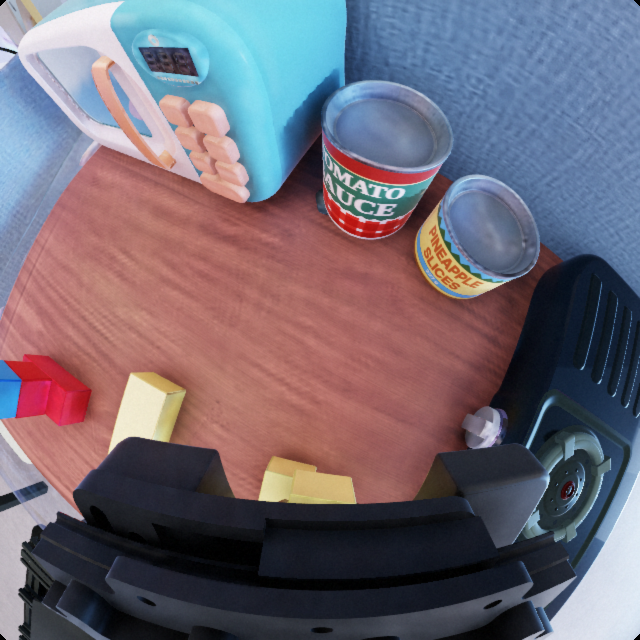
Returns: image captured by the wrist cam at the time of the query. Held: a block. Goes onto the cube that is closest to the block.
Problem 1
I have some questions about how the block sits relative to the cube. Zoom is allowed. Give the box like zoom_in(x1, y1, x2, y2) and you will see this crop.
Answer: zoom_in(220, 320, 450, 550)
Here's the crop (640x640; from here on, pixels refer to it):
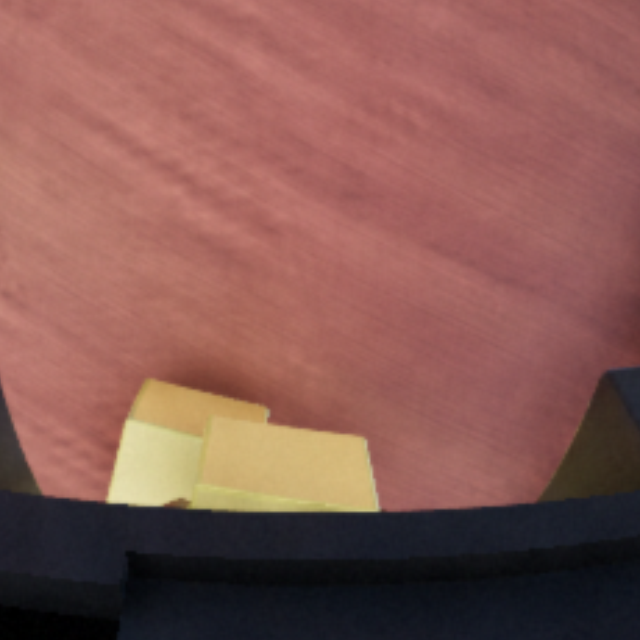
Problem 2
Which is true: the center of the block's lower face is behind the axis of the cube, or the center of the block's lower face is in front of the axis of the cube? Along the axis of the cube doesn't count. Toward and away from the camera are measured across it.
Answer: in front
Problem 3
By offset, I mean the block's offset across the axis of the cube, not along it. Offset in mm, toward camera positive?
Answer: 7.3 mm
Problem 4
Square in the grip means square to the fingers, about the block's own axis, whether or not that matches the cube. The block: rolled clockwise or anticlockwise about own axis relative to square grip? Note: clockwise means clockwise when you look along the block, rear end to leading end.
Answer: clockwise
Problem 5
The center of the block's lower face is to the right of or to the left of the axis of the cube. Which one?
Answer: right
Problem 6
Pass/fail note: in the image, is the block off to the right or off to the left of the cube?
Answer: Off to the right
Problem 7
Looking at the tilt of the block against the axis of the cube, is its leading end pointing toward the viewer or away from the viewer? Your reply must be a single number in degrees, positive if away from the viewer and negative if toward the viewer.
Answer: -5
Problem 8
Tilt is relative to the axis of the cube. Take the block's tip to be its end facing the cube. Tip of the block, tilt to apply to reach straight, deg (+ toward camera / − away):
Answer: -5°
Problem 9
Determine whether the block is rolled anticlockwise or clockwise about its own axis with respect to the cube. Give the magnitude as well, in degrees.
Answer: 4° anticlockwise
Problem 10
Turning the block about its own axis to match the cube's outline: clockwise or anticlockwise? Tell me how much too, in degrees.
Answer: 4° clockwise
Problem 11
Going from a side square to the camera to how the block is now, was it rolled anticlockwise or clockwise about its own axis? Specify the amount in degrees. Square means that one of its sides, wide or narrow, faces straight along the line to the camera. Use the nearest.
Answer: 9° clockwise
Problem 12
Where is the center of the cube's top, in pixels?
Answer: (180, 499)
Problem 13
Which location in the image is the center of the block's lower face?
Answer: (273, 488)
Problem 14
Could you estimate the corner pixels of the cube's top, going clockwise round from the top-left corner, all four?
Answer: (124, 417), (268, 452), (235, 573), (97, 540)
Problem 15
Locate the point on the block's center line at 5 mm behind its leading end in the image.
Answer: (273, 500)
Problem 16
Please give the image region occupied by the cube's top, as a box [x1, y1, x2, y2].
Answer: [97, 417, 268, 573]
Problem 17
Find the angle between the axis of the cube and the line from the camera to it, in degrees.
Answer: 26
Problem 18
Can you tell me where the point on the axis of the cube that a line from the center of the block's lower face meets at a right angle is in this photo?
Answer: (177, 510)
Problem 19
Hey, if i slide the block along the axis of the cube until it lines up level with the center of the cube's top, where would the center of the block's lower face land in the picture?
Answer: (273, 477)
